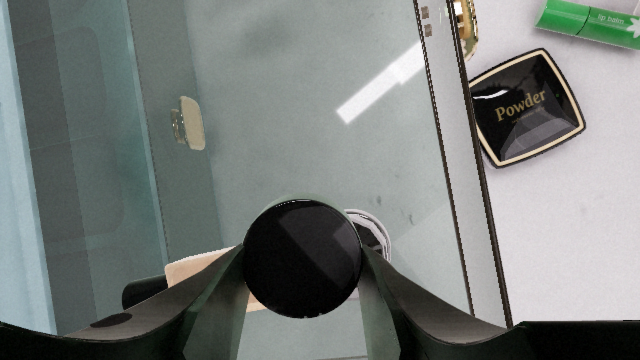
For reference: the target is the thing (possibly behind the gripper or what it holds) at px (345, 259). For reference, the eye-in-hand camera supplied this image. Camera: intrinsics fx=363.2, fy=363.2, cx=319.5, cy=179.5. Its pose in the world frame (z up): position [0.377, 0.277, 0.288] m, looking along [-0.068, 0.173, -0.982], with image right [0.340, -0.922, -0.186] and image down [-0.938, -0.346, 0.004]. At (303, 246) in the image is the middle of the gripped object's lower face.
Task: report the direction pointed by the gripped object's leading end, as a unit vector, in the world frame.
[0.02, 0.21, -0.98]
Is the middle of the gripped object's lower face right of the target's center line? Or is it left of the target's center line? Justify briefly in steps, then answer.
Leading end at (303, 246), target at (345, 259)
Gap along the axis ≈ 20.6 mm
Pushed straight on, it lands at (313, 238)
Its miss has a component of 31.5 px left
Scale that way ≈ 2.12 px/mm
Offset = 31.5 / 2.12 = 14.9 mm
So: Left
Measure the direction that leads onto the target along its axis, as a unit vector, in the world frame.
[0.00, 0.00, -1.00]
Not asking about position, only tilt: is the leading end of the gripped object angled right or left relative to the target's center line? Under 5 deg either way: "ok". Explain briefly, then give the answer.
Leading end at (303, 246)
10 mm back along its center line: (302, 253)
If it were straight, that would be at (297, 251)
The difference has a component of 4.9 px right
At about 2.51 px/mm, that's 4.9 / 2.51 = 2.0 mm
Its back end leans asin(2.0 / 10) = 12° that way, so its leading end points left
So: Left
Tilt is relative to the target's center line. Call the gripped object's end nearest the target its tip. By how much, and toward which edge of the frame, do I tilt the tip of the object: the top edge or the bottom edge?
5° toward the bottom edge
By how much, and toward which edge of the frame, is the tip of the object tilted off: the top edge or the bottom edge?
5° toward the top edge
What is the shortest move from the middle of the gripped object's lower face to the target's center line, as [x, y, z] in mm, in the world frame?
[-3.6, -17.2, 0.0]
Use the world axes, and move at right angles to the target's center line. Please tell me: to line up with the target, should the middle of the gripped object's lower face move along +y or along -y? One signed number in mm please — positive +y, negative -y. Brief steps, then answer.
Move right ≈ 14.9 mm, along [0.35, -0.94, 0.00]
Move down in the image ≈ 9.3 mm, along [-0.94, -0.35, 0.00]
y: 14.9 × -0.94 + 9.3 × -0.35 = -17.3 mm
So: -17.3
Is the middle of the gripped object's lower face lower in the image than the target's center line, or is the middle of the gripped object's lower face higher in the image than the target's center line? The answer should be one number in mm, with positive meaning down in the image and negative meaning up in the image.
-9.3
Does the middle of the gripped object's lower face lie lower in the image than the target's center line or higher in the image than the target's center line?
Higher
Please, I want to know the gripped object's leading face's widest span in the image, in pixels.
109 px
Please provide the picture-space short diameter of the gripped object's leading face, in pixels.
106 px
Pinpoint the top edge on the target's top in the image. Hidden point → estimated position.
(345, 217)
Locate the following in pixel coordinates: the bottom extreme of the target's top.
(345, 302)
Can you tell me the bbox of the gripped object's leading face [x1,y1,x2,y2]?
[248, 192, 358, 299]
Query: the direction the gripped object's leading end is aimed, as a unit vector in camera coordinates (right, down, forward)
[-0.01, -0.10, 1.00]
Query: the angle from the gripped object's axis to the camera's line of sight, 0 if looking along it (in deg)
16 deg
